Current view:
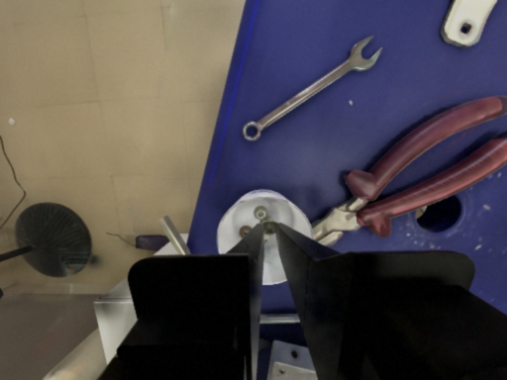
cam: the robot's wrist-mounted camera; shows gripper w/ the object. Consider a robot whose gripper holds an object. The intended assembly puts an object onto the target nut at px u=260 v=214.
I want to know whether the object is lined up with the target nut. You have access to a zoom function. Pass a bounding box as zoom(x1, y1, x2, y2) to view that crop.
zoom(220, 150, 320, 250)
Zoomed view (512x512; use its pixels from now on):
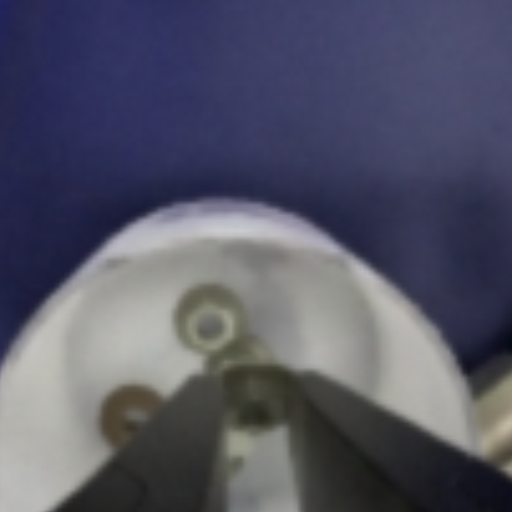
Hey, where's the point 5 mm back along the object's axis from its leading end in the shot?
(255, 416)
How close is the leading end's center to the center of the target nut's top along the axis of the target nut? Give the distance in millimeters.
Can't tell exactly from this far: about 21 to 36 mm. A closer look would help.
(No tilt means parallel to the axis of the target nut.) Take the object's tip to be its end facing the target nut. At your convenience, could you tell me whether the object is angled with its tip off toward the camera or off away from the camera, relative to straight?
Toward
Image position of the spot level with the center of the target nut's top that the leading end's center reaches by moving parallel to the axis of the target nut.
(242, 322)
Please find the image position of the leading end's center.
(251, 385)
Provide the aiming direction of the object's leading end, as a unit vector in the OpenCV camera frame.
[-0.01, -0.71, 0.70]
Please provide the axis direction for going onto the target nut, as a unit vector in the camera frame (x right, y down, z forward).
[0.04, -0.15, 0.99]
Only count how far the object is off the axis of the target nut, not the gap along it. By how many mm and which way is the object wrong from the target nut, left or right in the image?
5.9 mm right
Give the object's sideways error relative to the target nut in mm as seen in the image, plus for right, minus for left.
+5.9 mm
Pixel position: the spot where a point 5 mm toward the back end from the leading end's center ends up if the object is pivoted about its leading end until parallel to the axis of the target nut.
(254, 399)
